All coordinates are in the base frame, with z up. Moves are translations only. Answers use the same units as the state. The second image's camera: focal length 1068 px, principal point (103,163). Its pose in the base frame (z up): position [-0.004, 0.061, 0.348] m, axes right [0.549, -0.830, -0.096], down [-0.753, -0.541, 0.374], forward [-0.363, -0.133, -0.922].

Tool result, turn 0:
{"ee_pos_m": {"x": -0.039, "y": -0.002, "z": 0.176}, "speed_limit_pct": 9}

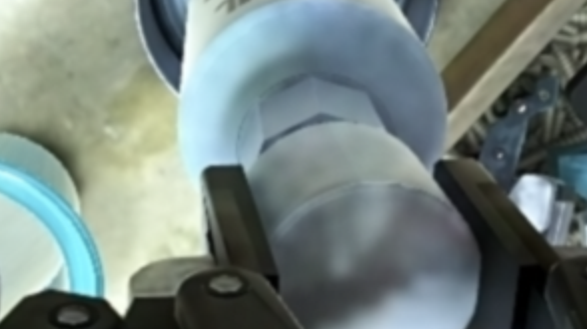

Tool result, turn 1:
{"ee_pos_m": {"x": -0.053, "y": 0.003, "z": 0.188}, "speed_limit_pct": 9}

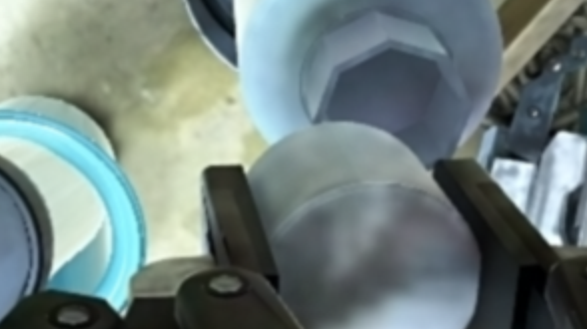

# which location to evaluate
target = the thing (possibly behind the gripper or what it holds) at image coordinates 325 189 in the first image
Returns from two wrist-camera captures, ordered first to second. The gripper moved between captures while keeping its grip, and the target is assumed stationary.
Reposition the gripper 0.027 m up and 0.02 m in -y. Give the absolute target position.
{"x": -0.053, "y": -0.017, "z": 0.215}

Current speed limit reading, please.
9%

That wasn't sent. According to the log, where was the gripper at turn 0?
{"x": -0.039, "y": -0.002, "z": 0.176}
